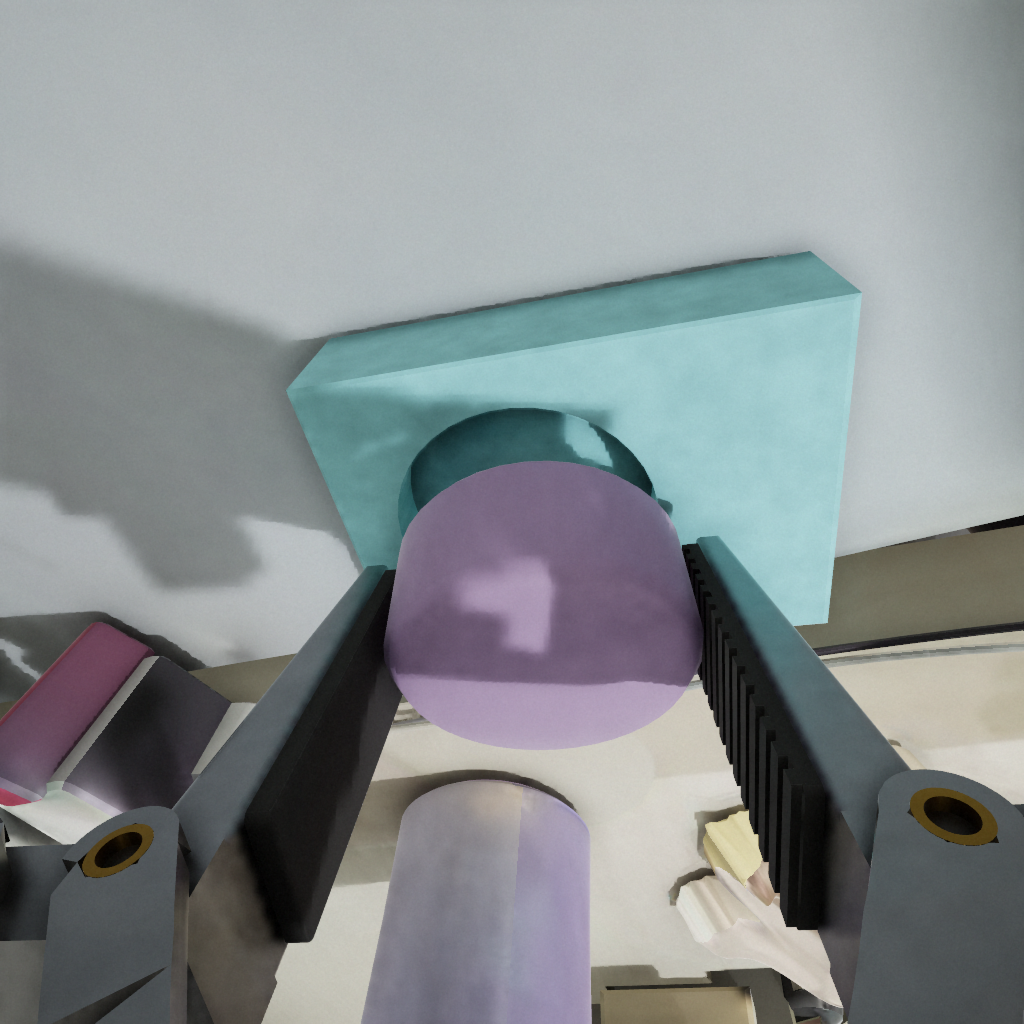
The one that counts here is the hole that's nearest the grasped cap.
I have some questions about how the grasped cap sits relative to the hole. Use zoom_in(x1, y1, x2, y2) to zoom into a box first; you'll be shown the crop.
zoom_in(310, 270, 790, 750)
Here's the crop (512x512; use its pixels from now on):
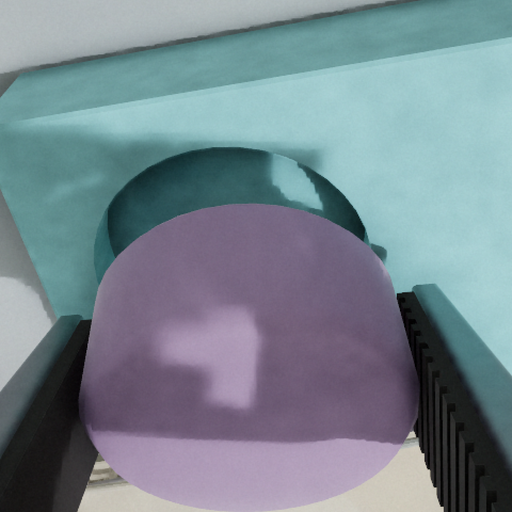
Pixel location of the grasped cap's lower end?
[244, 314]
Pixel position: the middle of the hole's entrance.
[231, 272]
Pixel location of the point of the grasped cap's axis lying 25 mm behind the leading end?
[249, 429]
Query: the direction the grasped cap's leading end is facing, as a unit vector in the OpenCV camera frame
[0.00, -0.68, 0.73]
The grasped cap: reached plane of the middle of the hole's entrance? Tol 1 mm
no
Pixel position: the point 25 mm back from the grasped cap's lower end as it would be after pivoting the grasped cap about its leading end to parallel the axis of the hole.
[238, 415]
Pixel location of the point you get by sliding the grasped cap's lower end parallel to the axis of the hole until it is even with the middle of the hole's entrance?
[246, 274]
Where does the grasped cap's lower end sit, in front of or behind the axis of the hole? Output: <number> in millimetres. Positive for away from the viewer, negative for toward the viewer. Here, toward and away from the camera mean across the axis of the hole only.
0.1
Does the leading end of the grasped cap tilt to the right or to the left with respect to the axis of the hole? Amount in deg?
left, 5°
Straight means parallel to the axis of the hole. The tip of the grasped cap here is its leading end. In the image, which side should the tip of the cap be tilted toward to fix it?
Right
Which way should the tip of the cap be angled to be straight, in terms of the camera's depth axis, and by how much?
Away from the camera, 8°
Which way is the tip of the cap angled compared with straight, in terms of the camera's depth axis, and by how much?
Toward the camera, 8°
